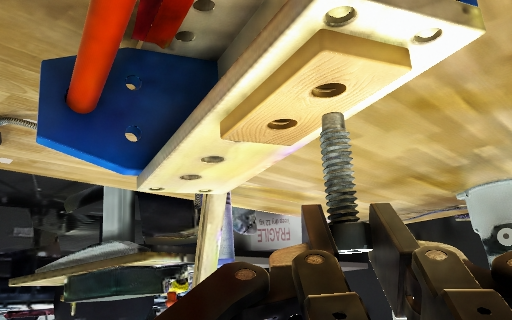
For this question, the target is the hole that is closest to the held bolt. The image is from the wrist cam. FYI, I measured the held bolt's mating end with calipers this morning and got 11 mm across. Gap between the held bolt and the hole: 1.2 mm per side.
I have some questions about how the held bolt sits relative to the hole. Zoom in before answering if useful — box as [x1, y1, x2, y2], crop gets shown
[260, 10, 460, 210]
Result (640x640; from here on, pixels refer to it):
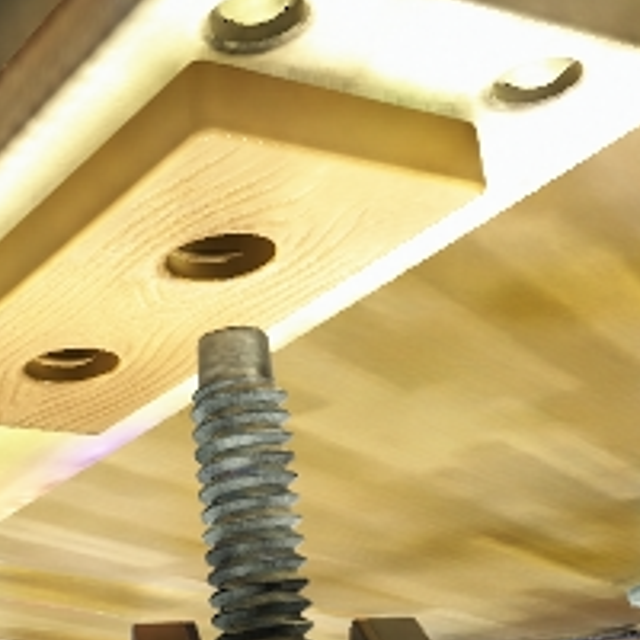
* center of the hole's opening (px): (220, 259)
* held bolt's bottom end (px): (231, 336)
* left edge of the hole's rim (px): (164, 267)
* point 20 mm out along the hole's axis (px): (241, 414)
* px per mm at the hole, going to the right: 8.4
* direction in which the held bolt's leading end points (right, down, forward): [-0.06, -0.96, 0.26]
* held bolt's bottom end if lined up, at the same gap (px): (231, 342)
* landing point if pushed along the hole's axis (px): (220, 252)

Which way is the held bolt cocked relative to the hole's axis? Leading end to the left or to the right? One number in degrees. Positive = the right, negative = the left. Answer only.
1.2

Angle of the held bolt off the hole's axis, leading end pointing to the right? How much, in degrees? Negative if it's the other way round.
1.2

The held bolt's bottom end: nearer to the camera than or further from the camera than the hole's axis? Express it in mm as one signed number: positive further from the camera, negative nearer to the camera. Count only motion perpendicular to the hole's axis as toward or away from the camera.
-2
